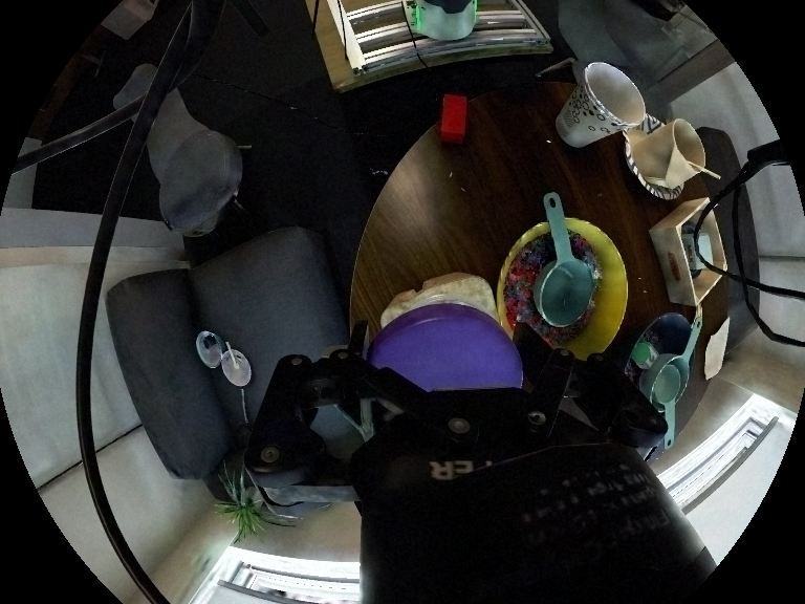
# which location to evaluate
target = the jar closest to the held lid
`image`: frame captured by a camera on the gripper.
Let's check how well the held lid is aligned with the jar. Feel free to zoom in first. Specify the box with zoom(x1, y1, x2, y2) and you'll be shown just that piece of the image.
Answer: zoom(270, 230, 540, 500)
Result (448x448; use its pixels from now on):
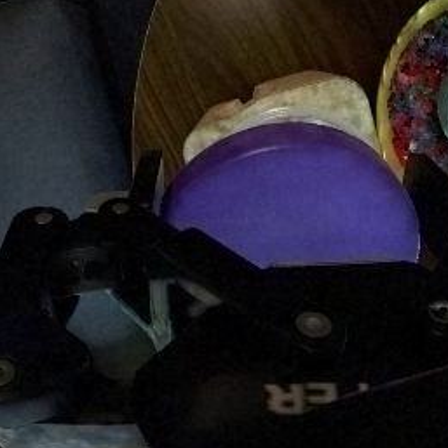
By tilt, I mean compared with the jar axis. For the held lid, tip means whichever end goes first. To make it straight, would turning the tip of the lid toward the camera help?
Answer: No
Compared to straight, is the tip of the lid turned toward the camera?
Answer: Yes
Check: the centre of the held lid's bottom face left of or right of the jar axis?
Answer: left
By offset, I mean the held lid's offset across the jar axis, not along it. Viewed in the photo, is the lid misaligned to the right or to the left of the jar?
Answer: Left
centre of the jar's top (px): x=298, y=209
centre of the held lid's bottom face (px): x=283, y=245
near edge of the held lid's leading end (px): x=252, y=126
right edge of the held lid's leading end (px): x=409, y=209
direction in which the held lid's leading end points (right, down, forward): [-0.03, -0.36, 0.93]
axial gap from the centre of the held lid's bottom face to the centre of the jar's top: 41.7 mm
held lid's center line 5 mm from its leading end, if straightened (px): x=284, y=250
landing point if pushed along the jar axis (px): x=277, y=209
